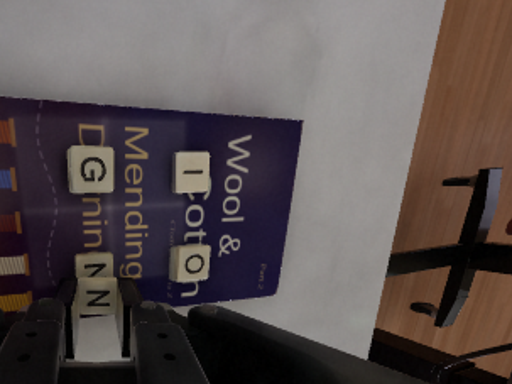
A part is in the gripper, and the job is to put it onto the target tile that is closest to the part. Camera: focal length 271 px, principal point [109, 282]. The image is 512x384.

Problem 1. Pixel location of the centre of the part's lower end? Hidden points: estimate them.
[98, 294]
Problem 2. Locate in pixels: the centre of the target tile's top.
[95, 272]
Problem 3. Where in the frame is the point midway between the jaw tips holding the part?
[98, 298]
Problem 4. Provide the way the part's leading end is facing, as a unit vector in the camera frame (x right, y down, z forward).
[-0.05, -0.45, 0.89]
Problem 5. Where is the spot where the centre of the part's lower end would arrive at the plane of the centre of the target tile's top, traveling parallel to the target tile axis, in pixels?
[95, 291]
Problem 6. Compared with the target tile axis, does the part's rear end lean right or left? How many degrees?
Can't tell exactly from this view: somewhere between 31 deg left and 3 deg right. A closer look or another angle would help.
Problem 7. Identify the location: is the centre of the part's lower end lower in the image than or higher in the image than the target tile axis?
Lower
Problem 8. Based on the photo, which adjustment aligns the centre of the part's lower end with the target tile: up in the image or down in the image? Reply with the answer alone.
Up
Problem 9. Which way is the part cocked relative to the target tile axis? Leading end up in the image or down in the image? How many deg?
Unclear from this view: probably between 25 deg up and 9 deg down. I'd look again from closer, or from another side.
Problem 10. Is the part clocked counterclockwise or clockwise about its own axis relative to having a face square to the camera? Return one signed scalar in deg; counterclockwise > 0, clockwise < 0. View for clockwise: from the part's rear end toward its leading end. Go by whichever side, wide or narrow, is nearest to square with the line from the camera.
-1
